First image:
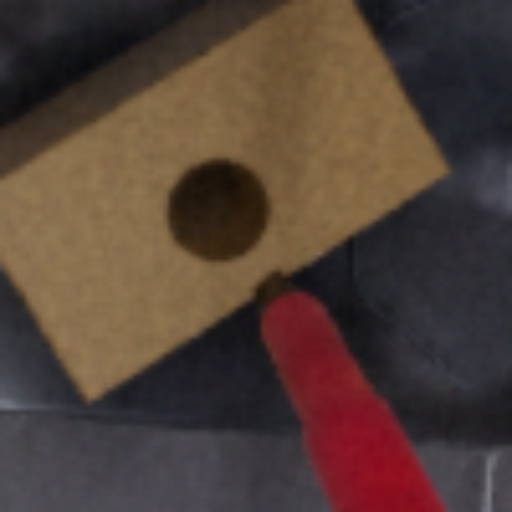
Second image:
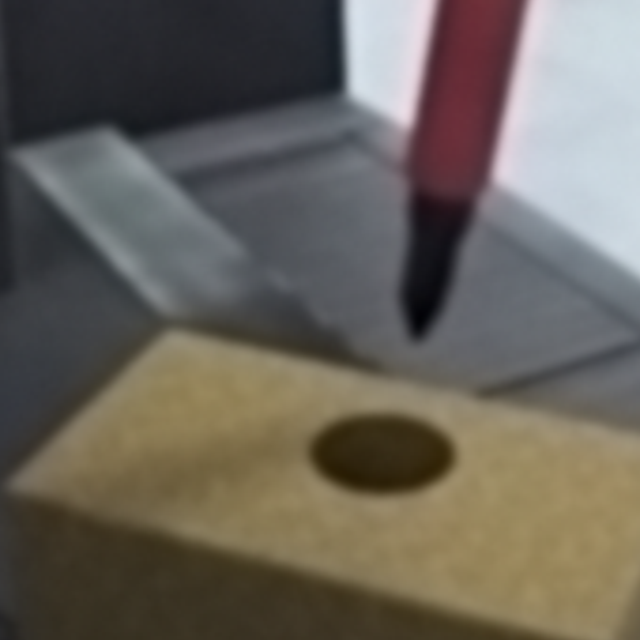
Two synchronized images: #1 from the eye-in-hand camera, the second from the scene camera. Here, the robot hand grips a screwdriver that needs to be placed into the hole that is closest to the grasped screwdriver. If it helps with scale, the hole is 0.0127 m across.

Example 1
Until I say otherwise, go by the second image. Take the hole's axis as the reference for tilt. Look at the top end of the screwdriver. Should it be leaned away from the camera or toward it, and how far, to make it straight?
Toward the camera, 2 degrees
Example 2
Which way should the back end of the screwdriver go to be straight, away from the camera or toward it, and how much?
Toward the camera, 2 degrees.
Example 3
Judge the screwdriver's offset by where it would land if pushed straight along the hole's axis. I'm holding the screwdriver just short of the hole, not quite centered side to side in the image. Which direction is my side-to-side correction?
Leftward.
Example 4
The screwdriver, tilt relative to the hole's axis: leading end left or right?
Left
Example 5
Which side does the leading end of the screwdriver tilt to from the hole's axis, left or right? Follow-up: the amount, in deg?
Left, 9°
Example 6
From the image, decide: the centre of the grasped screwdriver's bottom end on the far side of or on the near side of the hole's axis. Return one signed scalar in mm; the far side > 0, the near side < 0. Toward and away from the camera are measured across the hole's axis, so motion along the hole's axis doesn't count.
8.4
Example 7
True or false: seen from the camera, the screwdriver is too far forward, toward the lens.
False
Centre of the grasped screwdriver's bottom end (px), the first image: (270, 278)
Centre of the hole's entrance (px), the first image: (218, 210)
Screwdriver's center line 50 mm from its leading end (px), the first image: (354, 448)
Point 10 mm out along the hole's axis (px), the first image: (236, 223)
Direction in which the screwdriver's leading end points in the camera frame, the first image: [-0.12, -0.19, 0.97]
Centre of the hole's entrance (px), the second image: (382, 452)
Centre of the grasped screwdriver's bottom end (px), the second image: (416, 339)
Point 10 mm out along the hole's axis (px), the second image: (383, 351)
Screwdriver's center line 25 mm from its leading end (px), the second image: (470, 71)
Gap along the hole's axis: 6.3 mm
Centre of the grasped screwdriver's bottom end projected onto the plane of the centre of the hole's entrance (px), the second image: (415, 401)
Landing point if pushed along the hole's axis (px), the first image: (258, 269)
